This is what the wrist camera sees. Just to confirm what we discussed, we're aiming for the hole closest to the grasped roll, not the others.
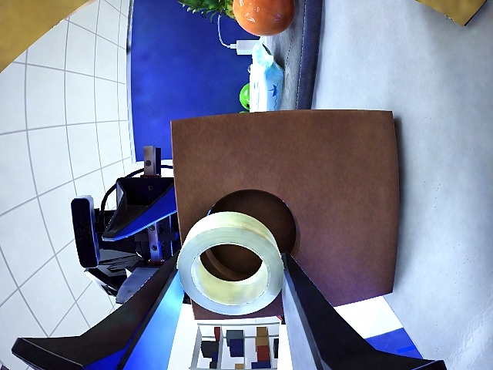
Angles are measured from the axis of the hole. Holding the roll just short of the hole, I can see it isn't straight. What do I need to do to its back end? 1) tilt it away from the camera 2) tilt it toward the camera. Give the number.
2

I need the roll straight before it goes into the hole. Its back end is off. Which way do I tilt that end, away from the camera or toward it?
Toward the camera.

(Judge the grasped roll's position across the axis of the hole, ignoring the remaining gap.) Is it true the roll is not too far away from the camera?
No

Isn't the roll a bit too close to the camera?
No

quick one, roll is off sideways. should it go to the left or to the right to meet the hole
to the right

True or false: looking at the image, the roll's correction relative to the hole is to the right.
True

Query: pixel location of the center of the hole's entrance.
(251, 239)

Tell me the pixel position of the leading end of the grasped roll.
(231, 255)

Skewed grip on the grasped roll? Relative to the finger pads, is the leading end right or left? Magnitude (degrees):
left, 2 degrees

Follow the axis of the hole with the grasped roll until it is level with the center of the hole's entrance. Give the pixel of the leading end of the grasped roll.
(231, 252)

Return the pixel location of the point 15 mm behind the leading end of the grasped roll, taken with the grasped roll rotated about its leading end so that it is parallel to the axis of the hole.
(229, 267)

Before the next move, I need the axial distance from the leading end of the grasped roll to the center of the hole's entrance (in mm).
4.4 mm

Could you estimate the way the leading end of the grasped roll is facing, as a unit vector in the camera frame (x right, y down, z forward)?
[-0.02, -0.23, 0.97]
